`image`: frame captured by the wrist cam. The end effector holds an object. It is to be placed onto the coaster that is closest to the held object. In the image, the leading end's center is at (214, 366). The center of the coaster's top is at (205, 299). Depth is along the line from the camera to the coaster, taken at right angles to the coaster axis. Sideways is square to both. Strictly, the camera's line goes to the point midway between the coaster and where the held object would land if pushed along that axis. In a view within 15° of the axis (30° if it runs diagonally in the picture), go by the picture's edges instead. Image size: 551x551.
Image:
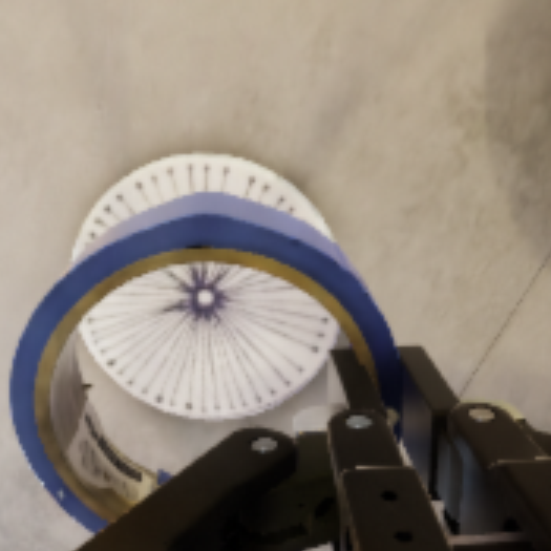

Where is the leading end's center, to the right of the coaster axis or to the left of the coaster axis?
right
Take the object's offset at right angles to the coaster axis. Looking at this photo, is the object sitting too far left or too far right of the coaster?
It's sitting too far right.
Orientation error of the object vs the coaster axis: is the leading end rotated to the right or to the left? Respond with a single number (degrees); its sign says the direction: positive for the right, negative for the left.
-6
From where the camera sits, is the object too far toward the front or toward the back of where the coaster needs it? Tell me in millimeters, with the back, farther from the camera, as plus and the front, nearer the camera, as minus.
-8.6 mm
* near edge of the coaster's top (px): (255, 166)
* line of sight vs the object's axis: 26°
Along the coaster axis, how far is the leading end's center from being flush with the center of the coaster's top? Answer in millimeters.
Hard to tell at this size: roughly 59 to 85 mm. A closer look would help.
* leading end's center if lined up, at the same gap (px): (169, 379)
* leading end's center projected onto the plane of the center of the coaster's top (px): (238, 288)
